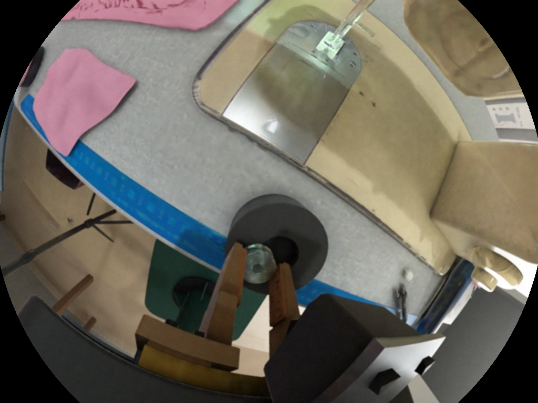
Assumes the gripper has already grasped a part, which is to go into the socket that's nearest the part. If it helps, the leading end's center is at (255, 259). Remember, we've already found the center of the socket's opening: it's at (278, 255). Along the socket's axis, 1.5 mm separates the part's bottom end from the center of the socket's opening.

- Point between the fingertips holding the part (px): (257, 262)
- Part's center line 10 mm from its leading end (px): (257, 267)
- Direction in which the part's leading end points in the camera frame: [-0.14, -0.21, 0.97]
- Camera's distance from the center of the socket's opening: 11.6 cm
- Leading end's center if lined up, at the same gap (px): (278, 256)
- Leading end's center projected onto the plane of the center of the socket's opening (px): (255, 257)
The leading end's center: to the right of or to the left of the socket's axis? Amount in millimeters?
Left, 13.6 mm
